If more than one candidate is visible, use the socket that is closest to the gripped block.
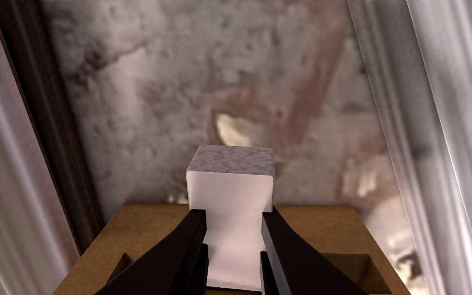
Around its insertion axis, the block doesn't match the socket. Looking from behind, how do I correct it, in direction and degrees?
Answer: Counter-clockwise by 4°
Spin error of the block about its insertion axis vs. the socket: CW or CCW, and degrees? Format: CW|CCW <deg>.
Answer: CW 4
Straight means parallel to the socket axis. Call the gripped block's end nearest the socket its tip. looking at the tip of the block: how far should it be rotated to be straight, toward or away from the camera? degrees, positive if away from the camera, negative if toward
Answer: -6°
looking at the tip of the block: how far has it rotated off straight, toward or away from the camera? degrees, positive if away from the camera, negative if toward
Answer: +6°
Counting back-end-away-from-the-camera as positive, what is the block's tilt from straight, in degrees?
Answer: -6 degrees
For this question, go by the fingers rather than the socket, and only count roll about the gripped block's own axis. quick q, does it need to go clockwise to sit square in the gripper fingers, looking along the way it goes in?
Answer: no
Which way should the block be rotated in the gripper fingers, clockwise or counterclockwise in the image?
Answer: Counterclockwise
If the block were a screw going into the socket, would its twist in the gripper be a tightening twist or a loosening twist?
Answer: It would be a tightening twist of 6 degrees.
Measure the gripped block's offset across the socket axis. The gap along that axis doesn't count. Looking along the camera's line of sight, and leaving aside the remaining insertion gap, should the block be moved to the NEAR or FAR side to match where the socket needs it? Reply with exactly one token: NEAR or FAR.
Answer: FAR
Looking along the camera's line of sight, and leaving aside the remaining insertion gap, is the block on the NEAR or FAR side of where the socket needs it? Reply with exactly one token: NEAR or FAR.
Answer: NEAR
